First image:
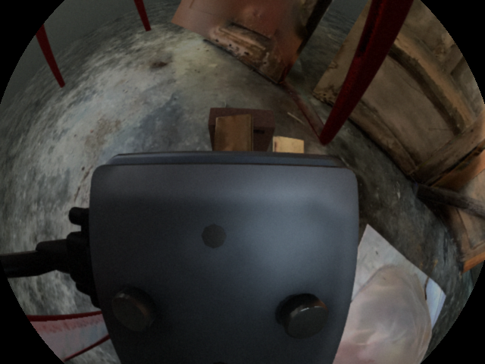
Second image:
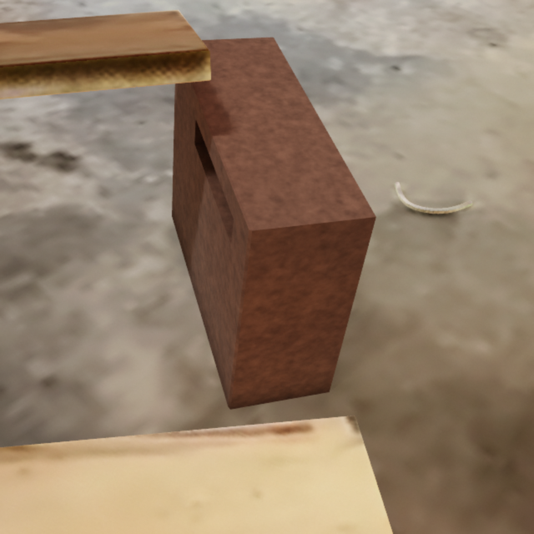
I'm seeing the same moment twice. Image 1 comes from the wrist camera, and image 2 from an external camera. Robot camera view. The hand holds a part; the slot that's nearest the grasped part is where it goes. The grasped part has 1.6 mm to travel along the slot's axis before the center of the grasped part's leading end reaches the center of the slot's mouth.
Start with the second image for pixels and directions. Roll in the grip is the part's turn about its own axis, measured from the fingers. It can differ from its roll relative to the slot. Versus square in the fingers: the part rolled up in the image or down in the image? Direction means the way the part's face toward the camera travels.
Up
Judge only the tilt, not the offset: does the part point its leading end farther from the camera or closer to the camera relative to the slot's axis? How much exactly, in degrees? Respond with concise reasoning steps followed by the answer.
If it were straight, the part would be seen about 78° from end-on
It's seen about 79° from end-on
Its tail end leans 79 - 78 = 1° farther from the camera, so its leading end points closer to the camera
So: Closer, 1°
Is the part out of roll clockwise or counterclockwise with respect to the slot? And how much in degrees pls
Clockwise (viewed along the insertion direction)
Counterclockwise, 14°
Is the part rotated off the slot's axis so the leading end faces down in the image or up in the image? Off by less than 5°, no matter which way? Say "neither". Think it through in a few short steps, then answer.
Leading end at [195, 42]
30 mm back along its center line: [82, 51]
If it were straight, that would be at [82, 47]
The difference has a component of 4.2 px down in the image
At about 4.02 px/mm, that's 4.2 / 4.02 = 1.0 mm
Its tail end leans asin(1.0 / 30) = 2° that way, so its leading end points up in the image
So: neither
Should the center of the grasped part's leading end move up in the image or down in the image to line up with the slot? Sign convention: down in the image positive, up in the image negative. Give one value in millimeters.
36.7
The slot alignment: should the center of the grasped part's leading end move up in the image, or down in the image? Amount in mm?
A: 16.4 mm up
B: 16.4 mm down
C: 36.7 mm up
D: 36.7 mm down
D
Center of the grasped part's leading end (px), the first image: [234, 117]
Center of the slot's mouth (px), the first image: [248, 131]
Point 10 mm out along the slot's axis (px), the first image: [248, 137]
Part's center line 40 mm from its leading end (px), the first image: [233, 144]
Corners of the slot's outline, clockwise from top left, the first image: [231, 128], [265, 130], [263, 134], [231, 132]
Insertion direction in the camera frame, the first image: [0.01, -0.94, 0.35]
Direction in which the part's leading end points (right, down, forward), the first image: [0.01, -0.95, 0.31]
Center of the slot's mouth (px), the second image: [212, 178]
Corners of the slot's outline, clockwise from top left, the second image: [195, 118], [233, 219], [231, 244], [194, 143]
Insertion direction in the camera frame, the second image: [0.96, -0.12, 0.27]
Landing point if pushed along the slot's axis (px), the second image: [201, 41]
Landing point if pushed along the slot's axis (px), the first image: [234, 116]
